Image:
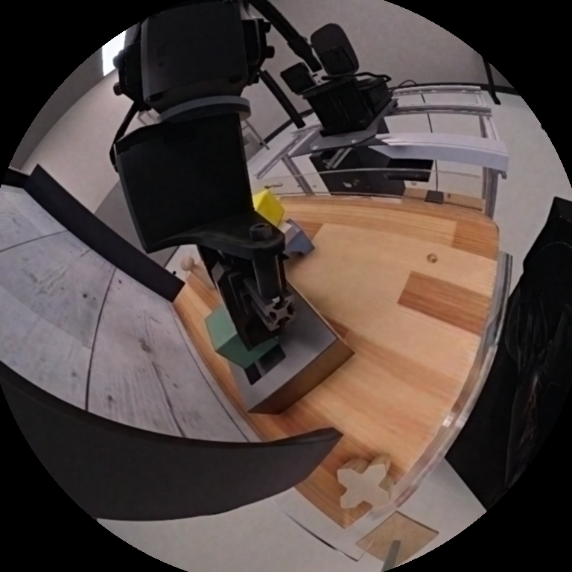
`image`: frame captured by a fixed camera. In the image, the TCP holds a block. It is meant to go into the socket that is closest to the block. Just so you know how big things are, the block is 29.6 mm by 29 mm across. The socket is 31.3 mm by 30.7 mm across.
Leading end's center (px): (253, 341)
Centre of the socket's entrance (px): (258, 353)
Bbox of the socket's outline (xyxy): [236, 322, 286, 386]
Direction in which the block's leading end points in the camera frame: [0.43, 0.60, 0.68]
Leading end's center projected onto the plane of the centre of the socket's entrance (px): (256, 342)
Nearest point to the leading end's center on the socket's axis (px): (256, 352)
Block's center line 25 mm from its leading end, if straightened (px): (226, 327)
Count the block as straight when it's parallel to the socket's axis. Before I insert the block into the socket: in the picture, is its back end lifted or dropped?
Lifted
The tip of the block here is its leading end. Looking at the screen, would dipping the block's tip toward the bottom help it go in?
No
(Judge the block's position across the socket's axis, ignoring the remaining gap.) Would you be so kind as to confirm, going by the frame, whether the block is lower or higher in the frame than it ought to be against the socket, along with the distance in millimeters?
Higher, 6 mm
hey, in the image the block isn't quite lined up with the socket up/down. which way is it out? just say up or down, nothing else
up
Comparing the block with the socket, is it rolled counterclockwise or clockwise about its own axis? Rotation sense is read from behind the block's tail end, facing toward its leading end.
Counterclockwise
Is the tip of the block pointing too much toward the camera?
No
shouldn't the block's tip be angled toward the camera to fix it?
yes
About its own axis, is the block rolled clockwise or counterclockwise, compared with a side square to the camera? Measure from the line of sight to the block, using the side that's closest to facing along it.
Clockwise
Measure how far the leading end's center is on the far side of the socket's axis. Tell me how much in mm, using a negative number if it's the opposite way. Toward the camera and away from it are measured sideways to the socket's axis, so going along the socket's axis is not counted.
7
